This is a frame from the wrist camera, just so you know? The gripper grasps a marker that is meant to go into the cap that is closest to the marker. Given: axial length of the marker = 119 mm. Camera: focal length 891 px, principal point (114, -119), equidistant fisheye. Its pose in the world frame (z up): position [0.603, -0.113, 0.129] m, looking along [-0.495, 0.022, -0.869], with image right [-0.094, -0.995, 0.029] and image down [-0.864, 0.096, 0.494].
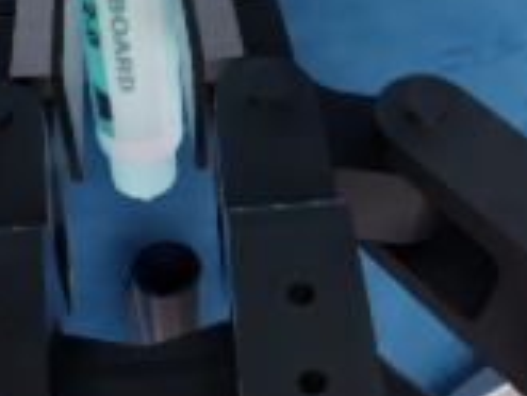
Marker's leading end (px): (146, 196)
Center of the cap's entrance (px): (165, 268)
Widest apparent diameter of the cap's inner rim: 61 px
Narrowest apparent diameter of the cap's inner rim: 48 px
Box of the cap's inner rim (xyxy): [135, 244, 196, 292]
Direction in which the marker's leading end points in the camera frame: [0.09, 0.83, 0.54]
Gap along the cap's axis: 29.4 mm
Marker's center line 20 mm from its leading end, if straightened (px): (139, 128)
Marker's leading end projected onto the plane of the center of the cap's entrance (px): (156, 277)
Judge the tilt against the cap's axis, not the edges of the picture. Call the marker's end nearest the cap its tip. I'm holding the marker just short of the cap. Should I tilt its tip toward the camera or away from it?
Toward the camera.
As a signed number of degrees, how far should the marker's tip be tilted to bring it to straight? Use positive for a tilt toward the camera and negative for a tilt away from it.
+3°
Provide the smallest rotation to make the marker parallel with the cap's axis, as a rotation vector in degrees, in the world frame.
[0, 3, 0]
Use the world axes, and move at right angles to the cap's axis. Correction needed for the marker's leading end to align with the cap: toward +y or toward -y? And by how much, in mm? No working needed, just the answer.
2.4 mm -y
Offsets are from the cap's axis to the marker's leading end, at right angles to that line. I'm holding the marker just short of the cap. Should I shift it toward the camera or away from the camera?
I should shift it away from the camera.
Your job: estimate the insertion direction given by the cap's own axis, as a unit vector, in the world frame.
[-1.00, 0.00, 0.00]
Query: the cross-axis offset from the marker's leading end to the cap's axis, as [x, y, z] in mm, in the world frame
[0.0, -2.4, -2.4]
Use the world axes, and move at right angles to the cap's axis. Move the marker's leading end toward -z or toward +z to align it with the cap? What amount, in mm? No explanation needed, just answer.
2.4 mm -z
